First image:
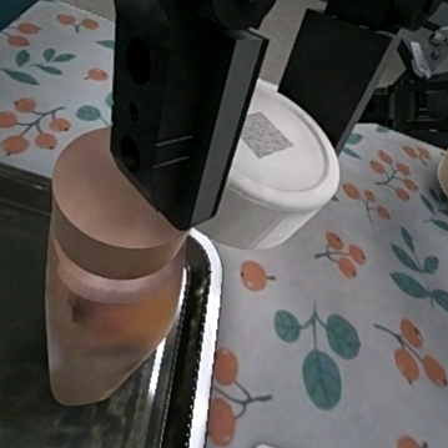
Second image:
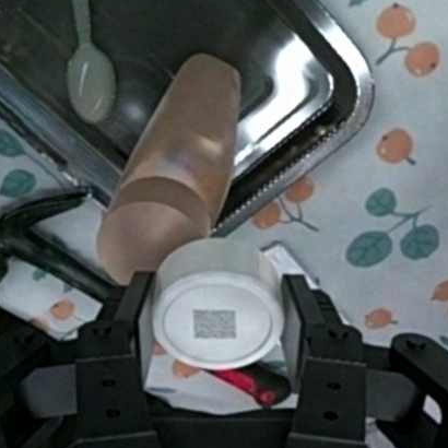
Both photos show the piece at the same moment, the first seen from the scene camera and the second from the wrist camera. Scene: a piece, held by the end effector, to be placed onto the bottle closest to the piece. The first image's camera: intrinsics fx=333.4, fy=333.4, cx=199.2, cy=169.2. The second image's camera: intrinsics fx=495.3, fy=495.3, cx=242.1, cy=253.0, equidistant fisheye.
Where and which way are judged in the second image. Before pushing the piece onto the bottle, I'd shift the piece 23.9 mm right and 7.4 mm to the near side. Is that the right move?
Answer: No. That move goes the wrong way. Swing the piece's back end 3° left, pivoting on its leading end. Move the piece 23.9 mm left and 7.4 mm to the near side. Then slide it straight on.
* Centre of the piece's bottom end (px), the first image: (230, 178)
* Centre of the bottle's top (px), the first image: (133, 179)
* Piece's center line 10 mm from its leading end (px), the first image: (248, 153)
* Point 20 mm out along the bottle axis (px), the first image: (150, 120)
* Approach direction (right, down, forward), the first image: [-0.31, 0.62, 0.72]
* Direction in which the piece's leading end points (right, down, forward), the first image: [-0.37, 0.62, 0.70]
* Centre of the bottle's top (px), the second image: (150, 251)
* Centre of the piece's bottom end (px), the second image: (217, 289)
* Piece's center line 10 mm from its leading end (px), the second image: (217, 309)
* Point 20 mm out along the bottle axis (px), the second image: (139, 290)
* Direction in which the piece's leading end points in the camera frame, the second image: [-0.04, -0.58, 0.81]
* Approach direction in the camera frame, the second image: [0.01, -0.56, 0.83]
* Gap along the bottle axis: 3.6 mm
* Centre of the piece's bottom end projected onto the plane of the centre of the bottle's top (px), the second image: (218, 282)
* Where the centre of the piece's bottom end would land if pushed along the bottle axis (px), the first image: (225, 186)
